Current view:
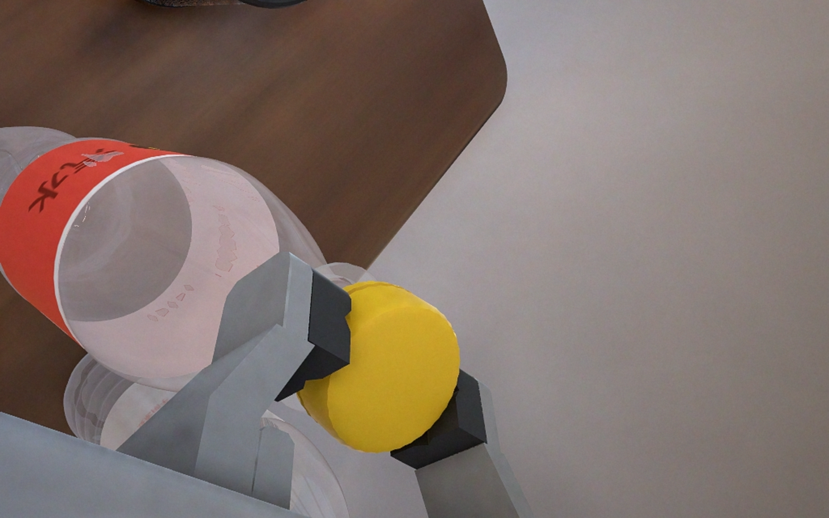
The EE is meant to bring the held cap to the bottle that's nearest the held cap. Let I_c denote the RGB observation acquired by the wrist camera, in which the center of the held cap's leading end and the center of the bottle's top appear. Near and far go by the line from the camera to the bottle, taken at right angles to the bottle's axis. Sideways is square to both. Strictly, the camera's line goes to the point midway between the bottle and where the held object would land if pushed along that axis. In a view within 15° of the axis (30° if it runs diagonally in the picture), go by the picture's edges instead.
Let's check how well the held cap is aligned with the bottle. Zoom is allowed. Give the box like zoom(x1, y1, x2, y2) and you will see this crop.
zoom(180, 180, 430, 430)
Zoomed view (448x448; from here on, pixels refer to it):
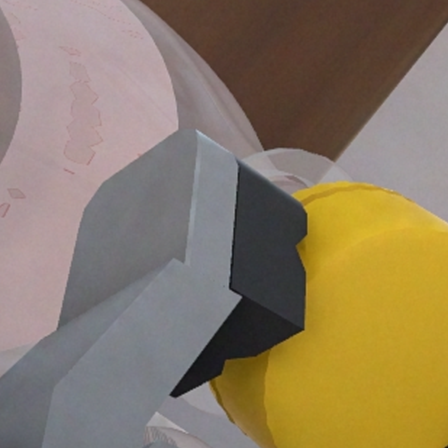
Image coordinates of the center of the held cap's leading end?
(325, 311)
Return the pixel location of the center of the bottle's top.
(277, 288)
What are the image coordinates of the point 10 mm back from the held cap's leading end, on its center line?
(371, 345)
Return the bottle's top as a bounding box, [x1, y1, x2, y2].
[158, 153, 378, 421]
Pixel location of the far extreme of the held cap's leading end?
(417, 357)
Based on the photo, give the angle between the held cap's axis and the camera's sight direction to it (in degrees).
37°
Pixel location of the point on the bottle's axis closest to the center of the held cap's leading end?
(326, 311)
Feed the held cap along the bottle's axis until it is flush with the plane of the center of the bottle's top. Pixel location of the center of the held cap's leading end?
(277, 288)
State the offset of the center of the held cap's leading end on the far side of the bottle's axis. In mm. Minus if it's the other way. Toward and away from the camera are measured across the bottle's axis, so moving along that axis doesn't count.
0.0
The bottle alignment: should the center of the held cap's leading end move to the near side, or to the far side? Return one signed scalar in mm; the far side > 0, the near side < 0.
0.0
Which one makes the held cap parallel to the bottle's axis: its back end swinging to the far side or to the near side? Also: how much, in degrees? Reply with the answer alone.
Far side, 10°
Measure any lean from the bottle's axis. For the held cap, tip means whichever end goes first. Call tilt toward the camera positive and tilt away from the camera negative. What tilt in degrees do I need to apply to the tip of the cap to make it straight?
+10°
